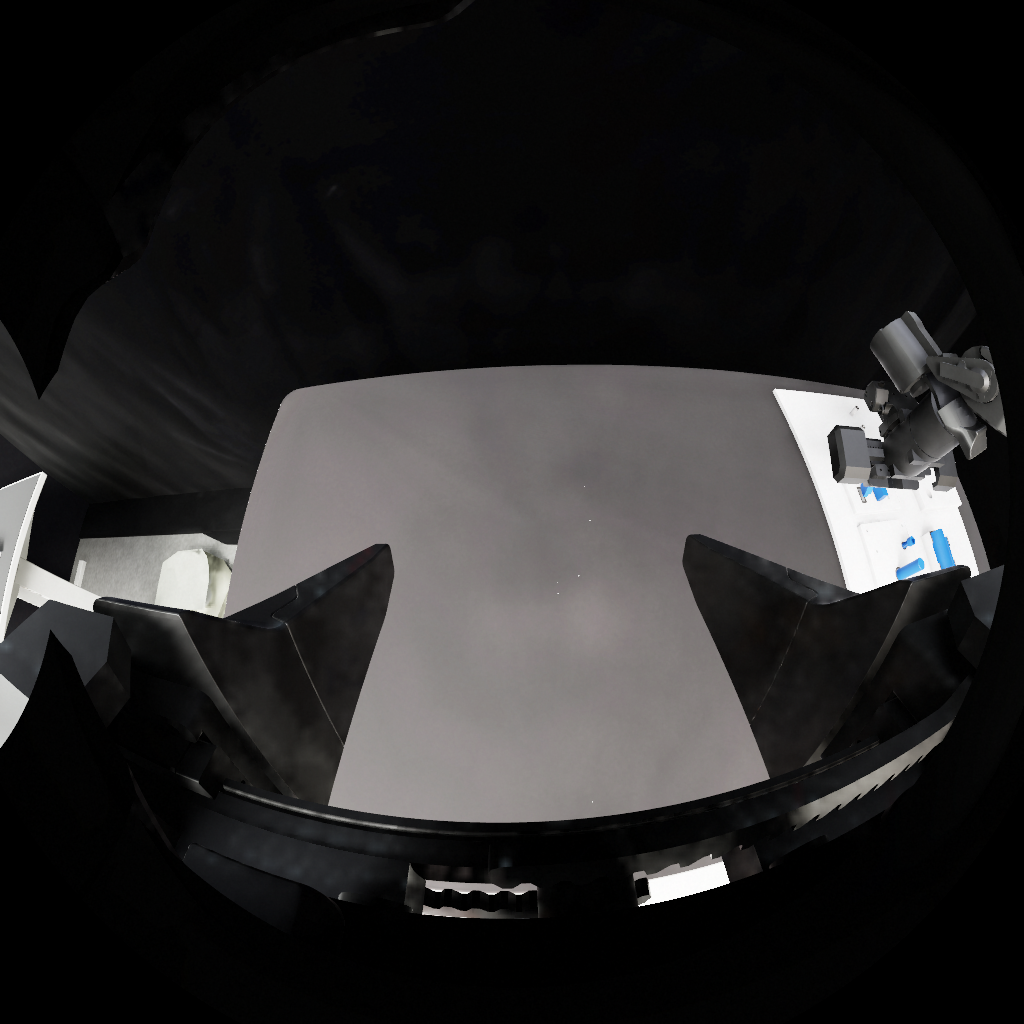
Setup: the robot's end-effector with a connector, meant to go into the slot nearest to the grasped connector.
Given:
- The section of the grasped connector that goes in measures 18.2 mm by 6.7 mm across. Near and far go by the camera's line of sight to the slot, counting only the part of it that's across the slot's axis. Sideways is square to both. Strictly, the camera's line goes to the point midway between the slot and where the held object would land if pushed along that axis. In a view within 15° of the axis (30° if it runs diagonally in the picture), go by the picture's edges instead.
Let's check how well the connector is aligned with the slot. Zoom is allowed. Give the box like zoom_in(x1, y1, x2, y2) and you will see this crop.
zoom_in(820, 440, 920, 540)
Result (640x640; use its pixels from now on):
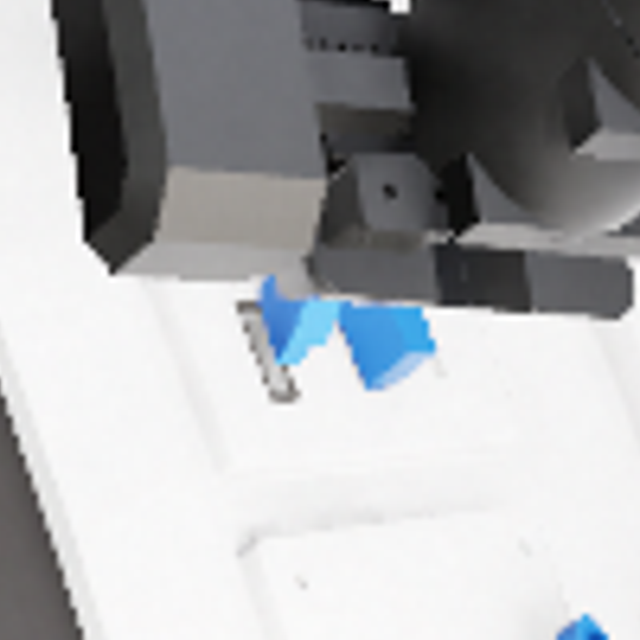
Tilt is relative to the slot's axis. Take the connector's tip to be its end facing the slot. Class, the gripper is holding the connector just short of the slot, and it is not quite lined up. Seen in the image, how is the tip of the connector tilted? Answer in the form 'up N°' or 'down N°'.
down 10°
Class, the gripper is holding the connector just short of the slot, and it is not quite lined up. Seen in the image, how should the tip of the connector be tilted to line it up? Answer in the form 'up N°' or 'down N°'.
up 10°
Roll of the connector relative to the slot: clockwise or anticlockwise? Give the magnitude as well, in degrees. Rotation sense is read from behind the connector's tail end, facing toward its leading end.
Can't tell exactly from this view: probably between 21° clockwise and 12° anticlockwise. I'd look again from closer, or from another side.
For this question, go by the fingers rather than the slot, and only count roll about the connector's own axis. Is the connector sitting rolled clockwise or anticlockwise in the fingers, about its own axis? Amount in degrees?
Unclear from this view: probably between 15° clockwise and 18° anticlockwise. I'd look again from closer, or from another side.
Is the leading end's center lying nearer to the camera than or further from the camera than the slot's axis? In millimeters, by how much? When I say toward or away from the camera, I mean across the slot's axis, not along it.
Unclear from this view: somewhere between 2.0 mm nearer and 10.0 mm further. A closer look or another angle would help.
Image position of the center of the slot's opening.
(267,351)
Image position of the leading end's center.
(278,327)
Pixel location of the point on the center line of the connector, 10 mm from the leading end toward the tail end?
(296,302)
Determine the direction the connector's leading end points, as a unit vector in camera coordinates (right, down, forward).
[0.29, 0.49, 0.82]
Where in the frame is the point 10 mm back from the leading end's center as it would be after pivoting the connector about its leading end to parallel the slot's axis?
(306,304)
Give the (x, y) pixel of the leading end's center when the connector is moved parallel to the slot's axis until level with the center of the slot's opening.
(263,339)
